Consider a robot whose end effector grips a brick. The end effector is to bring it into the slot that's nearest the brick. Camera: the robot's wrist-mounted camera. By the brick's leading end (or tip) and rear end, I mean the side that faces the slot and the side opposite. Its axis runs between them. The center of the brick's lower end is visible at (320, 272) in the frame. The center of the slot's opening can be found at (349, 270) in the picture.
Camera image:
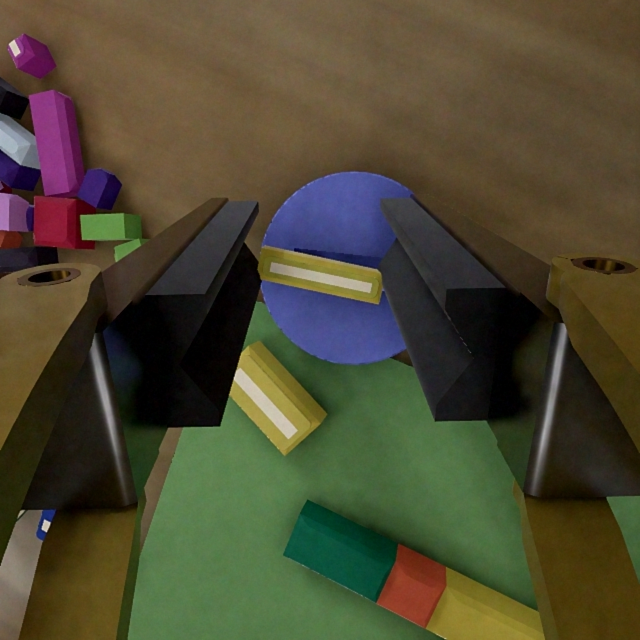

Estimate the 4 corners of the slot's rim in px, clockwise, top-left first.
(294, 247), (411, 260), (407, 294), (291, 279)

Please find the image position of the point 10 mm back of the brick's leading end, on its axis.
(321, 276)

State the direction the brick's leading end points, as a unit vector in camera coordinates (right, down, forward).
[-0.02, -0.21, 0.98]

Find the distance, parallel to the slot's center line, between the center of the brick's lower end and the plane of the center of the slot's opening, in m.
Hard to tell when looking along the axis: probably 0.0020 to 0.0170 m. A look from the side would settle it.

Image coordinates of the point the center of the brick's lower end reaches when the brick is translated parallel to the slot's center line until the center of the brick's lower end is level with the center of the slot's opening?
(324, 271)

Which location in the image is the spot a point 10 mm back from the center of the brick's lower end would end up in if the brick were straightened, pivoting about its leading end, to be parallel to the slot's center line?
(311, 273)

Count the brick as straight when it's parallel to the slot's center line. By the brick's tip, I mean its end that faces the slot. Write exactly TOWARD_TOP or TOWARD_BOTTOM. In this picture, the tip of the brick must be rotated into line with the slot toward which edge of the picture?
TOWARD_BOTTOM

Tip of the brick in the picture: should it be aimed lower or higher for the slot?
lower

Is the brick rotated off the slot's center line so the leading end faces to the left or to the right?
left

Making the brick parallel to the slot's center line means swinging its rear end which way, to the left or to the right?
left

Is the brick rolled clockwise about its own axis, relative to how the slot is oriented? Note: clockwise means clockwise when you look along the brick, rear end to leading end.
yes

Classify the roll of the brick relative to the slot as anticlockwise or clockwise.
clockwise

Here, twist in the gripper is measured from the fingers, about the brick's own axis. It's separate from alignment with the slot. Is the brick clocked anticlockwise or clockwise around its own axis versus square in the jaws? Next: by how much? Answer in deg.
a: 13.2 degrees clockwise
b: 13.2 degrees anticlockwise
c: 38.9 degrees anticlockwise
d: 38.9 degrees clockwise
a

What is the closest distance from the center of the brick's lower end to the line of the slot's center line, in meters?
0.0070
